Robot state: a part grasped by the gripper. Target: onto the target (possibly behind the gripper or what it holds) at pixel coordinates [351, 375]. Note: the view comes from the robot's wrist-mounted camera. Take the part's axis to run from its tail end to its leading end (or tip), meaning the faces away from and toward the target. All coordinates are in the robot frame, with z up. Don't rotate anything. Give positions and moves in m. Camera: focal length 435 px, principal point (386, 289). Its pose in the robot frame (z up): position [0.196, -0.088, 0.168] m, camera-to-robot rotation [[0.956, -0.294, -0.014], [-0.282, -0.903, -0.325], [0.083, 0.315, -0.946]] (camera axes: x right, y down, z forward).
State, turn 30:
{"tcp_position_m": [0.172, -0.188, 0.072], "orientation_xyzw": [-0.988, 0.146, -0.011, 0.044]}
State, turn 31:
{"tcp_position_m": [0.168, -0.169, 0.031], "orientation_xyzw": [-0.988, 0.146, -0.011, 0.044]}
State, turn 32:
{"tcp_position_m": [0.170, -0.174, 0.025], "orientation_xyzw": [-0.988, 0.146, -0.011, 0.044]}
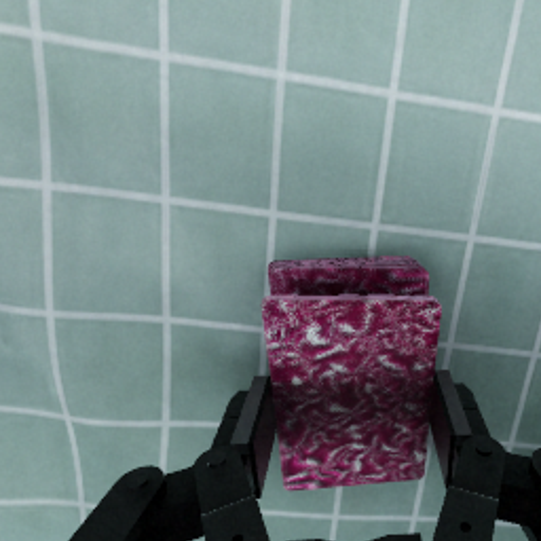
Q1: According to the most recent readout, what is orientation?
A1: [-0.988, 0.146, -0.011, 0.044]
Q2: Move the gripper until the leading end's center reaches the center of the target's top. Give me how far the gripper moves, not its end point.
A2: [0.000, 0.003, -0.011]
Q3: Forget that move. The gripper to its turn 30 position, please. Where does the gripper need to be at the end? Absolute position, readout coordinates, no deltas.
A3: [0.172, -0.188, 0.072]
